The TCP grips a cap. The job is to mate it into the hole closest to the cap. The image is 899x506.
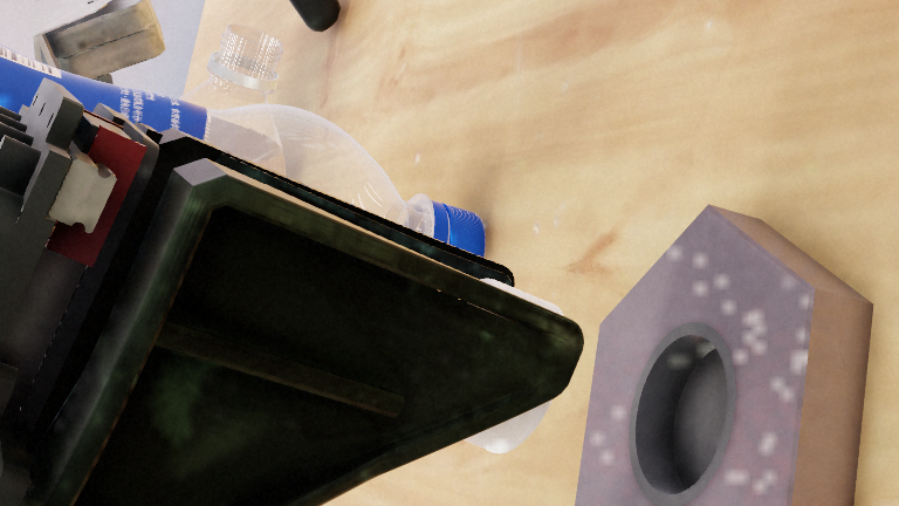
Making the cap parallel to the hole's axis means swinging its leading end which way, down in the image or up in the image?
up

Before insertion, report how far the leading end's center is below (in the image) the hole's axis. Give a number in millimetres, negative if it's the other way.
-0.3
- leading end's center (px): [522, 377]
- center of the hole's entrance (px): [679, 413]

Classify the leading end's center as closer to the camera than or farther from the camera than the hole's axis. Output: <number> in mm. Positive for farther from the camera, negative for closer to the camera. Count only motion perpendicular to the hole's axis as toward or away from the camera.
5.2

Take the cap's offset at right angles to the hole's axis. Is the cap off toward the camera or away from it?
away
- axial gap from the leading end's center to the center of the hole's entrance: 32.4 mm
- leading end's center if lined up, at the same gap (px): [533, 381]
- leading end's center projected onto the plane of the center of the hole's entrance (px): [665, 409]
